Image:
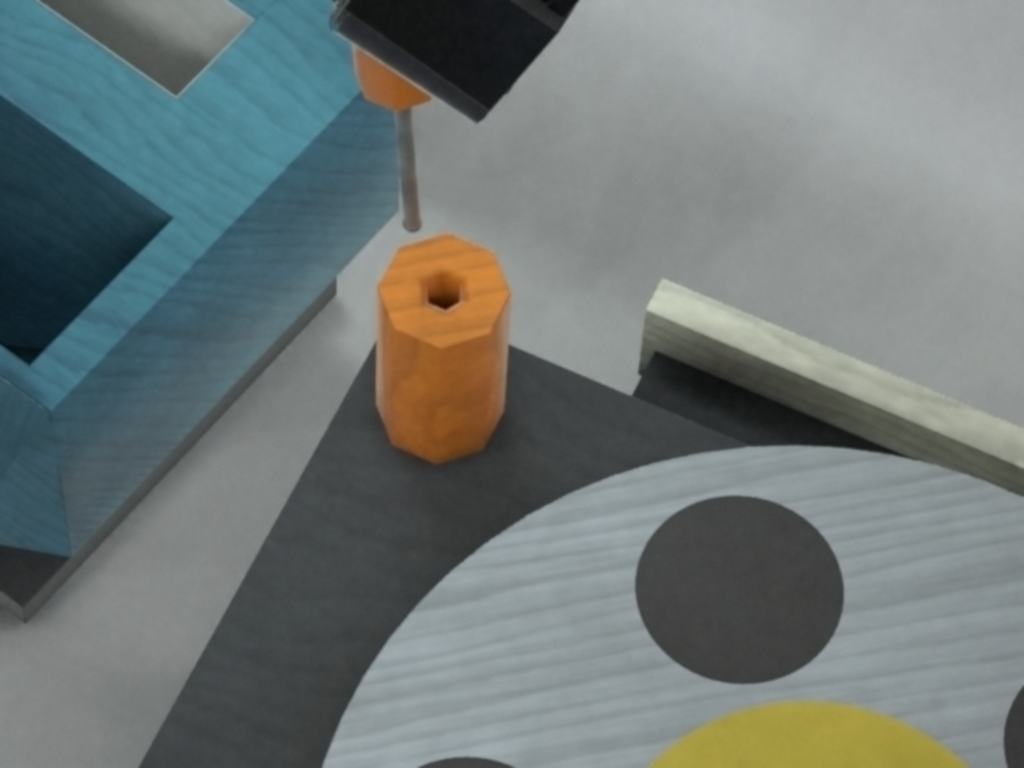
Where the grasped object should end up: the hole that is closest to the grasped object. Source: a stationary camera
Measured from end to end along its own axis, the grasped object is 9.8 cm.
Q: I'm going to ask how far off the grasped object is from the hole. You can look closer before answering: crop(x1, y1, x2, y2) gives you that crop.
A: crop(290, 120, 520, 350)
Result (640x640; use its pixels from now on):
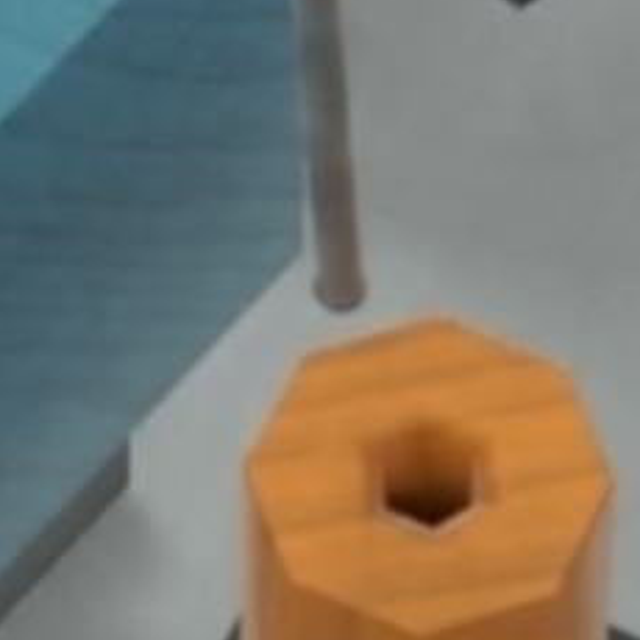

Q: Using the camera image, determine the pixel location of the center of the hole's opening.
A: (428, 471)

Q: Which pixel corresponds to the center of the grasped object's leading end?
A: (341, 301)

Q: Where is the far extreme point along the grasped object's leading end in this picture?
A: (342, 277)

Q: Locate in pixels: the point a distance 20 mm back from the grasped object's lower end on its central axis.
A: (327, 131)

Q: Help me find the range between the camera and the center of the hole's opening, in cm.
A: 73.2 cm

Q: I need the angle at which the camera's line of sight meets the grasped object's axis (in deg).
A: 32

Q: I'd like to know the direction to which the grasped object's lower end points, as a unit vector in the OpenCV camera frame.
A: [0.02, 0.49, 0.87]

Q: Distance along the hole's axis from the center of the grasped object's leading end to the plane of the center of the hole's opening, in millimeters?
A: 8.4 mm

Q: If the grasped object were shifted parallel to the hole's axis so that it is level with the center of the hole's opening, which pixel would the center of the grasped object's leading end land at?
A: (340, 368)

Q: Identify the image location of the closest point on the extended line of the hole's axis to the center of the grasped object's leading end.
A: (431, 405)

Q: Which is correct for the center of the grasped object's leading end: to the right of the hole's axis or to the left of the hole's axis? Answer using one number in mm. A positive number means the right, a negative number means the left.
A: -5.8

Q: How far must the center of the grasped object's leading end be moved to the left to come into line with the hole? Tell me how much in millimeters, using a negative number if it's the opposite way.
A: -5.8

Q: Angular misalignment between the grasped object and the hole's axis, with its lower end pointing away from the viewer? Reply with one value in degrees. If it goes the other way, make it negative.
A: -1

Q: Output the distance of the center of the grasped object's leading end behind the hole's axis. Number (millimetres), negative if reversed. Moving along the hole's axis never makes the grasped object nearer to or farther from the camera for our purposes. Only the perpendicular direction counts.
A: 7.4

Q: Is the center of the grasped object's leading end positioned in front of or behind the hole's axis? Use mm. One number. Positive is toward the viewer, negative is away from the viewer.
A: -7.4
